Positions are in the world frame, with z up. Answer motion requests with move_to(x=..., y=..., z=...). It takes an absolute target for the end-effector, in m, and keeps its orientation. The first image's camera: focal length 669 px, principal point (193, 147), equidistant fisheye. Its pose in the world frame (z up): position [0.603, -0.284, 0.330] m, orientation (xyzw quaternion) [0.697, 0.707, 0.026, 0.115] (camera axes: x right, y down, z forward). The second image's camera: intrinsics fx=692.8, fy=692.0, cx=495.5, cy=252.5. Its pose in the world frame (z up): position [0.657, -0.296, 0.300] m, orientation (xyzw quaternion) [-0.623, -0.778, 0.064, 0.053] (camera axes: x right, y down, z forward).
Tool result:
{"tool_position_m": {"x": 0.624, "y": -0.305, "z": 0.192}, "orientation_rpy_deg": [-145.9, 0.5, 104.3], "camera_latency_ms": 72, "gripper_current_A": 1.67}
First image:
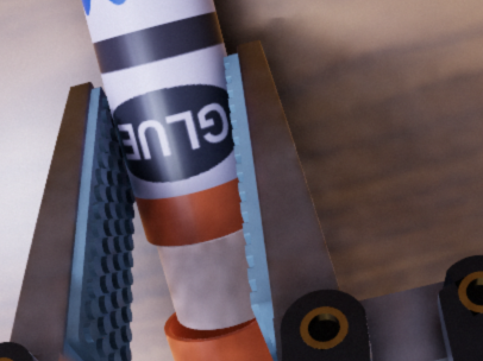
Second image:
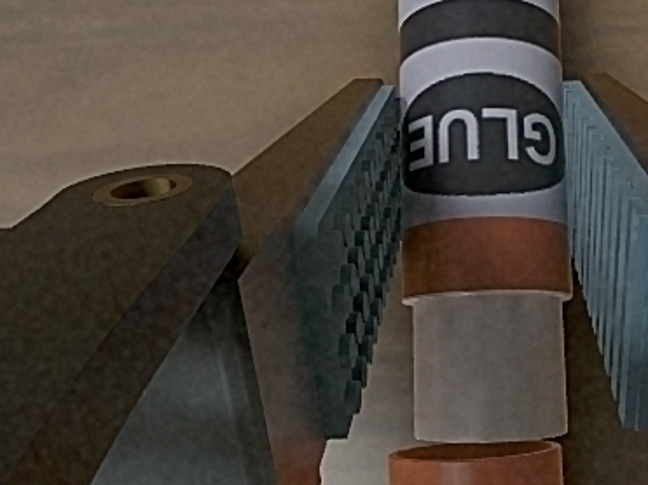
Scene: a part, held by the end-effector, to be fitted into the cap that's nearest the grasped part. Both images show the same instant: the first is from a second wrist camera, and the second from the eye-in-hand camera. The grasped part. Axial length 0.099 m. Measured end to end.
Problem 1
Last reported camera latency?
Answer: 72 ms
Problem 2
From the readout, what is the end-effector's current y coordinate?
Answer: -0.305 m
